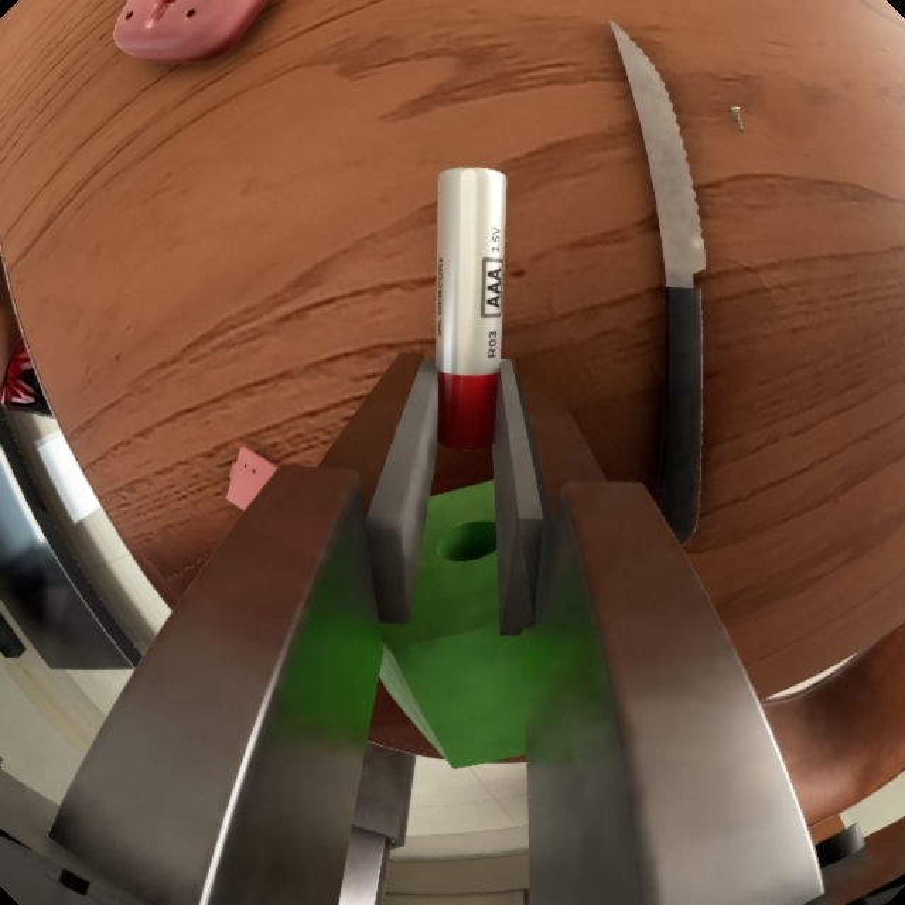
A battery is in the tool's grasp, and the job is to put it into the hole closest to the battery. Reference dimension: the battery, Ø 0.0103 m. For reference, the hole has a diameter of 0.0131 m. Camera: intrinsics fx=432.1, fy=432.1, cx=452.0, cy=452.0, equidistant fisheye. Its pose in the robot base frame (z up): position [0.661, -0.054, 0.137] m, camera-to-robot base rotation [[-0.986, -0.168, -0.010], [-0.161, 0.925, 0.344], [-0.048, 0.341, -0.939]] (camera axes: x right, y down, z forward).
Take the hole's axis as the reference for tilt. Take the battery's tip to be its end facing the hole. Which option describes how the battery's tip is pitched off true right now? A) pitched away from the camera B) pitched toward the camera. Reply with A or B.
A

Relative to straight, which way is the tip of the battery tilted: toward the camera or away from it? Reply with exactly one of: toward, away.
away

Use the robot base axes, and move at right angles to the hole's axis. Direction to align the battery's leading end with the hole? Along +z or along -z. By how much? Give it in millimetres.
2.5 mm +z

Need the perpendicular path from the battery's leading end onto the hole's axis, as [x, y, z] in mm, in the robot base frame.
[2.7, 1.2, 2.5]

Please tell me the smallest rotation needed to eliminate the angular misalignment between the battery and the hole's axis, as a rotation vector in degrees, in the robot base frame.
[3, 1, 16]

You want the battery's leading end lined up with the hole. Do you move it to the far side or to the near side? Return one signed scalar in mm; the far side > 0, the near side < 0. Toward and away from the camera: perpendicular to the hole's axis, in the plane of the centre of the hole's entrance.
-2.1

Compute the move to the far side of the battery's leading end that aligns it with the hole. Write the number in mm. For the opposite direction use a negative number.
-2.1

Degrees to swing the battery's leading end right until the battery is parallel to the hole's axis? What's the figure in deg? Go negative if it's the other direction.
15

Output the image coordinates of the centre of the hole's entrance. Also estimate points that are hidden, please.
[471, 539]

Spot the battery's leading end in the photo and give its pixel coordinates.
[465, 445]

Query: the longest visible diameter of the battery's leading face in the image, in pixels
60

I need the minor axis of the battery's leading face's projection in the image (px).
23

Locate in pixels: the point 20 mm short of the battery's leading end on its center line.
[468, 327]

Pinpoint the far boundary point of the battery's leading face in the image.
[462, 434]

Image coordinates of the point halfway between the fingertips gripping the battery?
[467, 398]

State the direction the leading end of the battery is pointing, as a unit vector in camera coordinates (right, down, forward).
[-0.02, 0.92, 0.40]

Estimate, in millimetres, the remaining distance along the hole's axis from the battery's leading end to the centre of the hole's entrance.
16.9 mm

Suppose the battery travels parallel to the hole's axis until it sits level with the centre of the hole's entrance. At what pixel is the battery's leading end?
[486, 529]
